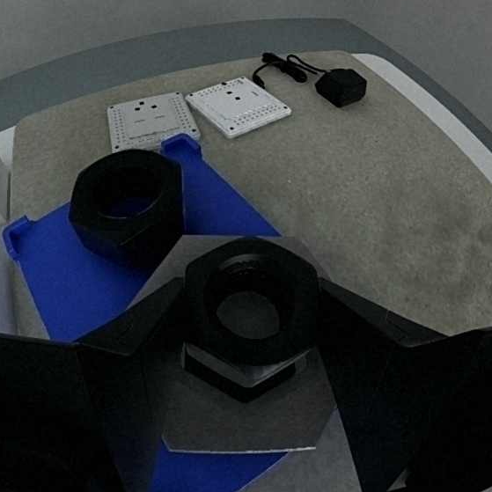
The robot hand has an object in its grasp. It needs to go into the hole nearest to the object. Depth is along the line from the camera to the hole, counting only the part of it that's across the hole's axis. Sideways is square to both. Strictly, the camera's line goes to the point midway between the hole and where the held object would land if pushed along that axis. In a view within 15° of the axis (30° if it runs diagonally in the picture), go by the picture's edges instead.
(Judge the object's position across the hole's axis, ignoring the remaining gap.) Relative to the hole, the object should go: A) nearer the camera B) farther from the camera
A
